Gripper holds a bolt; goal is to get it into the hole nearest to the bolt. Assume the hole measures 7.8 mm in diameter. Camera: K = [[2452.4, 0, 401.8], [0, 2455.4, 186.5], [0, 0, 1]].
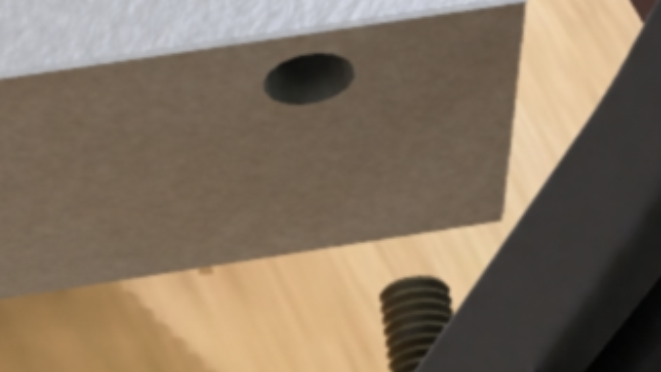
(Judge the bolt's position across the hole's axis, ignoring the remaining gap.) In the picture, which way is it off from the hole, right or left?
right
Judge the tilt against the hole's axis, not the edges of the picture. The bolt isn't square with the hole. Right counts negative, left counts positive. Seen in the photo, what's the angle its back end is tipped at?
4°
